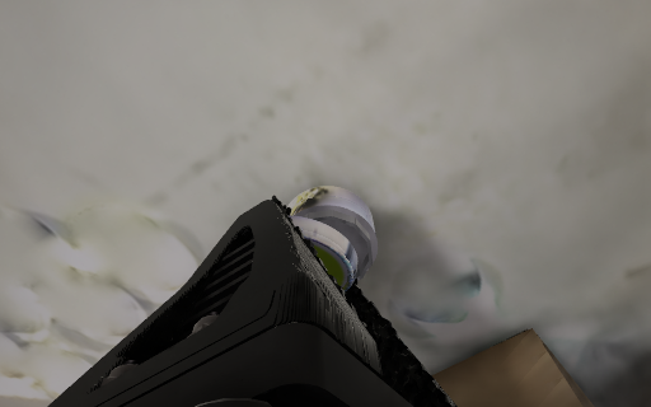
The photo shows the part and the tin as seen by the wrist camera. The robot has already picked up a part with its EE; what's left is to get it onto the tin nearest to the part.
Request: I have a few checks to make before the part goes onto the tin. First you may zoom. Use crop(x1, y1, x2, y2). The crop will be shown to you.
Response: crop(210, 140, 450, 380)
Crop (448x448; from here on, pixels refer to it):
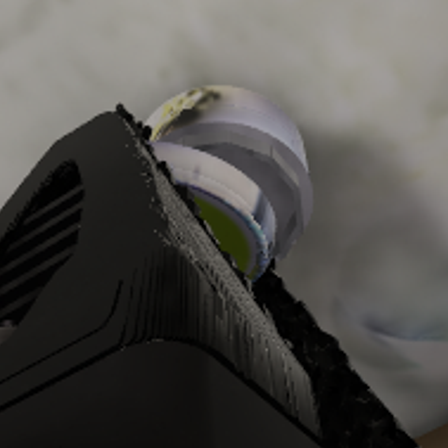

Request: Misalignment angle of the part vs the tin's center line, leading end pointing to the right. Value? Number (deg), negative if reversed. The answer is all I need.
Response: 6

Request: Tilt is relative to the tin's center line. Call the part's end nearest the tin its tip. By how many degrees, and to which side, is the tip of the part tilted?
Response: 6° to the right

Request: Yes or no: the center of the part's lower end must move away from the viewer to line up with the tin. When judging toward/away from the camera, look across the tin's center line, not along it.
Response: Yes

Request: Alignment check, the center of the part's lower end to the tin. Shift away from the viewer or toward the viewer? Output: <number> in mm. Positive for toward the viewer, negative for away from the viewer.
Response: -5.9

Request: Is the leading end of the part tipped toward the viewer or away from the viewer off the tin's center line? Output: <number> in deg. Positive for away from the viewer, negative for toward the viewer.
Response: -16

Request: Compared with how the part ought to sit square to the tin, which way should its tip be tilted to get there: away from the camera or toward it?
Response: Away from the camera

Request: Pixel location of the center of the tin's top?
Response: (219, 216)

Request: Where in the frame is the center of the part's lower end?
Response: (166, 215)

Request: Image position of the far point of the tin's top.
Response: (212, 282)

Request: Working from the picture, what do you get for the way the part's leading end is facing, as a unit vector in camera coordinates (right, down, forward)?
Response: [0.15, -0.67, 0.72]

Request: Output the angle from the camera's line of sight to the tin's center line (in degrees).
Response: 35°

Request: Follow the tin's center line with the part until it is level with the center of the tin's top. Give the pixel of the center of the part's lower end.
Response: (169, 188)
